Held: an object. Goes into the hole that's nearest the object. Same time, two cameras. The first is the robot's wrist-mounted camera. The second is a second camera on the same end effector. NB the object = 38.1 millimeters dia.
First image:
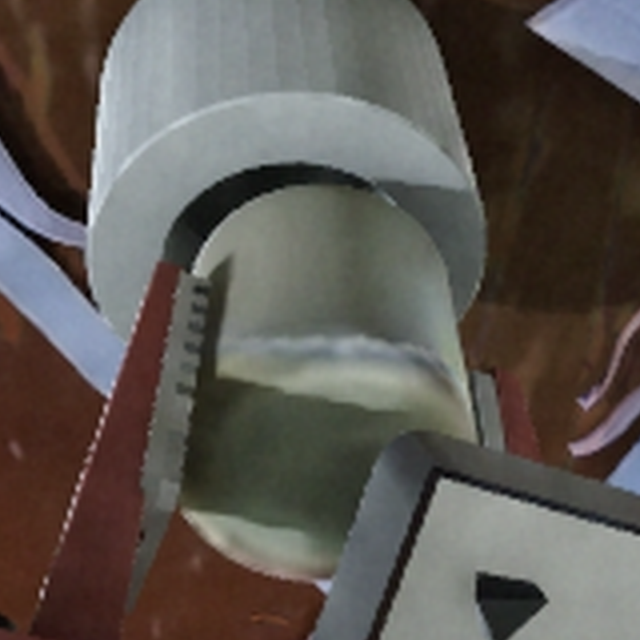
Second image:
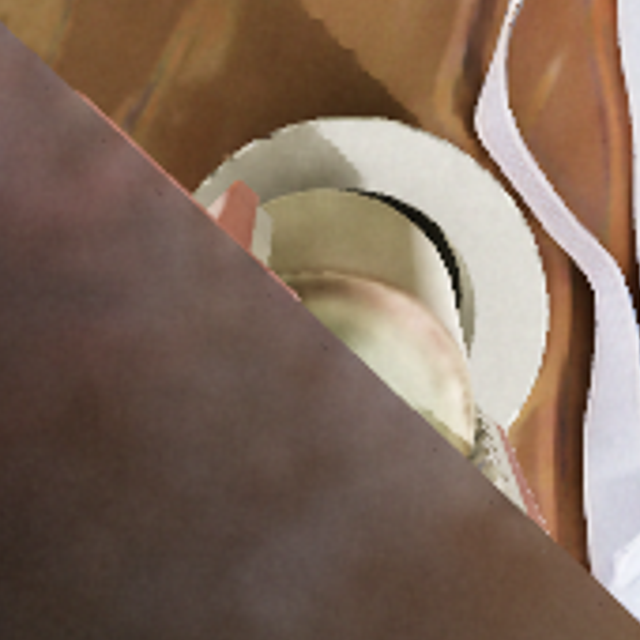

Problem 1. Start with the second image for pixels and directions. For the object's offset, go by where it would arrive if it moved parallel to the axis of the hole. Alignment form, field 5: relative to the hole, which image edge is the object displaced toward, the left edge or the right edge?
Left edge
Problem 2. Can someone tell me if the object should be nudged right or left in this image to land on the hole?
It should be nudged right.
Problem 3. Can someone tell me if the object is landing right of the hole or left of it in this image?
It's landing left of it.
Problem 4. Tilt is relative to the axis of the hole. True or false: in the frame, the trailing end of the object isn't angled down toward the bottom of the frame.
False
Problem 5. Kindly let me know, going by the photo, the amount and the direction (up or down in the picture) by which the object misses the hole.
Up, 2 mm
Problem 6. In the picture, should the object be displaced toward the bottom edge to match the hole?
Yes
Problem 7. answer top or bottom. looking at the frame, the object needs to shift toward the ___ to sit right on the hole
bottom
